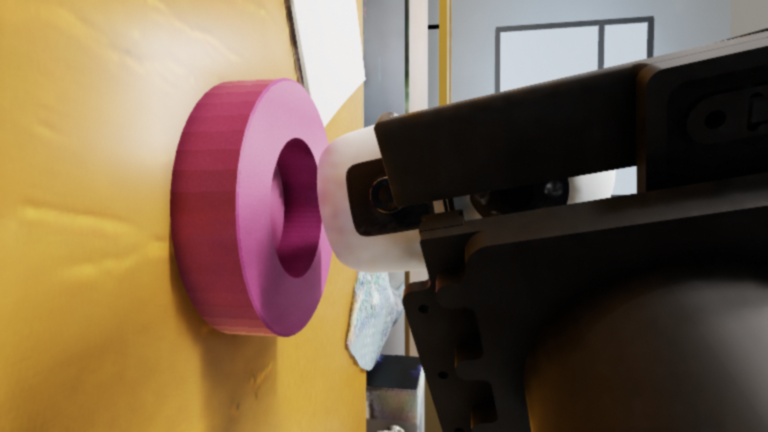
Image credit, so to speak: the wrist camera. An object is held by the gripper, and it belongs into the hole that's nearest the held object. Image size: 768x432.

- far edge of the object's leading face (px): (353, 207)
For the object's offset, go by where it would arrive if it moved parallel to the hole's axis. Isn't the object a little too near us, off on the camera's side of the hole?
Yes
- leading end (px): (337, 207)
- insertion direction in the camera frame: [-0.98, -0.01, 0.18]
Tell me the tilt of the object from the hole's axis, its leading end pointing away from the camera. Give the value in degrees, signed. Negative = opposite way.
1
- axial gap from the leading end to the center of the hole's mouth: 20 mm
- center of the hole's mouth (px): (300, 208)
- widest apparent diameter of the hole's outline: 140 px
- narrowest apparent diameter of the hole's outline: 52 px
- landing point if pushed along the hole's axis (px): (295, 207)
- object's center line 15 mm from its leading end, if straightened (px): (369, 207)
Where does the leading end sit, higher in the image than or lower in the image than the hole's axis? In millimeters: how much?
0 mm
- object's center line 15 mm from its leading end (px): (368, 202)
